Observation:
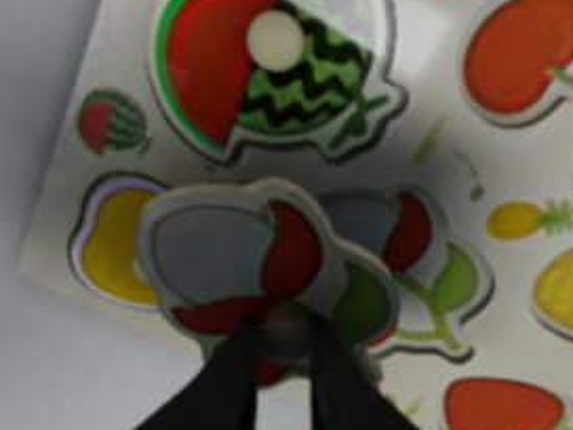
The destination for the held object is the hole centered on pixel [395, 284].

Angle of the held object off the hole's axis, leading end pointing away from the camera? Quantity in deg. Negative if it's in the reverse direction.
-6
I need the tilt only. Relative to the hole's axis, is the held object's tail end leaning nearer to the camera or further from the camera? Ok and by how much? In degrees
further, 6 degrees
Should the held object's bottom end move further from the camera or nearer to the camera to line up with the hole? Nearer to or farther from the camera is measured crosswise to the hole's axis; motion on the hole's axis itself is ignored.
further
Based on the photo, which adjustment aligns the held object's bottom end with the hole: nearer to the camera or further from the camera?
further
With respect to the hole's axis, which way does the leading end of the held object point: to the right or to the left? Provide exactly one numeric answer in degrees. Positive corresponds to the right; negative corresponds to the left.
-4
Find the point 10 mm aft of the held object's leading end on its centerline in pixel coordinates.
(278, 328)
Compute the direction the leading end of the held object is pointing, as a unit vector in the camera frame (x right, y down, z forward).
[-0.01, -0.57, 0.82]
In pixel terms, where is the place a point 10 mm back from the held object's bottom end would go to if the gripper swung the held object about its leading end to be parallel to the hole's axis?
(275, 325)
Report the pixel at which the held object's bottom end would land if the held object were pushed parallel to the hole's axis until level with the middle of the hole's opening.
(290, 234)
